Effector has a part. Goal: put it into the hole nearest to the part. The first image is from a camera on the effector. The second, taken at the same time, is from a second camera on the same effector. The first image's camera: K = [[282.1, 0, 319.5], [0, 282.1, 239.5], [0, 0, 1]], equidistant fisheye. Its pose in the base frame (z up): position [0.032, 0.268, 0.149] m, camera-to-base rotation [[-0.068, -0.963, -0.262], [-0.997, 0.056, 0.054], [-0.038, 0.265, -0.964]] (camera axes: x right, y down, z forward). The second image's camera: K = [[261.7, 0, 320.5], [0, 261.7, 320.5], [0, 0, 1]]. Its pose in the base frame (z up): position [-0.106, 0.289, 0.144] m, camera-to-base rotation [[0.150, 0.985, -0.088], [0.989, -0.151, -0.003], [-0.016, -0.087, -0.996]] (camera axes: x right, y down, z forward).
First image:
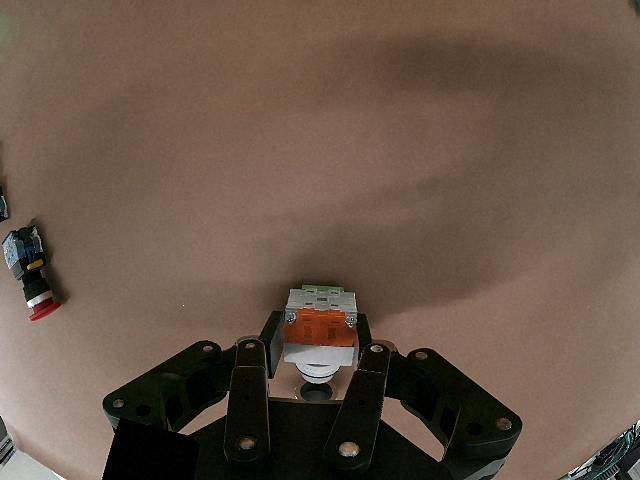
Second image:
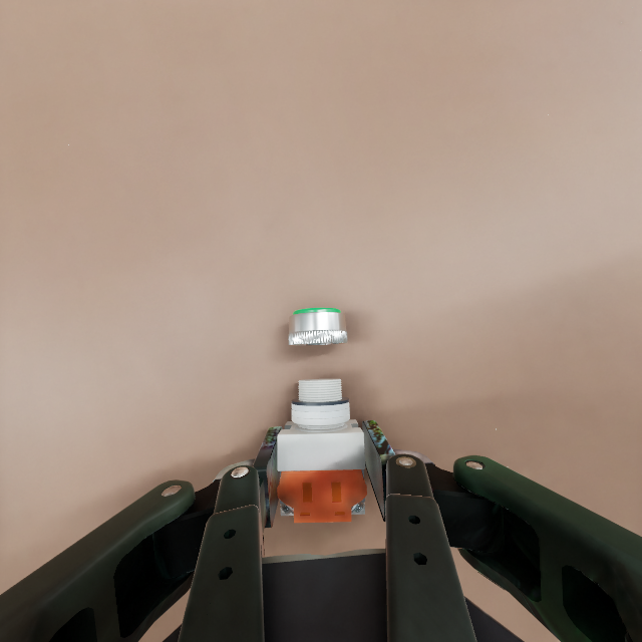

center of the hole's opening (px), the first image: (316, 391)
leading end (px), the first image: (317, 371)
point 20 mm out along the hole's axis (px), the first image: (317, 370)
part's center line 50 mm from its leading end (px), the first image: (321, 307)
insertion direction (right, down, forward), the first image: [-0.04, 0.96, 0.29]
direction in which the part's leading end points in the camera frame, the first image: [-0.05, 0.93, 0.36]
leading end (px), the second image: (319, 379)
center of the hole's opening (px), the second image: (318, 344)
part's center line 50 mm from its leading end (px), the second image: (322, 492)
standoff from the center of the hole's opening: 17.2 mm
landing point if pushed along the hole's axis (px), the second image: (318, 344)
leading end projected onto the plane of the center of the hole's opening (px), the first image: (316, 389)
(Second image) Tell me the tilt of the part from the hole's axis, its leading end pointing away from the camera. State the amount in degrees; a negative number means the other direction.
4
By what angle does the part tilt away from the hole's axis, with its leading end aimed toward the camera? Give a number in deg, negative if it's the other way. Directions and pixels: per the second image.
-4
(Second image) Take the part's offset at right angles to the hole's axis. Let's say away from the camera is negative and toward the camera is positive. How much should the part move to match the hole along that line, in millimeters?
+1.8 mm
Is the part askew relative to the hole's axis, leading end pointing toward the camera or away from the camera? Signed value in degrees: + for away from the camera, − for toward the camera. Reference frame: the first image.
4
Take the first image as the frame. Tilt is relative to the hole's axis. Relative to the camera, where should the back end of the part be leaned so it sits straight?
Away from the camera
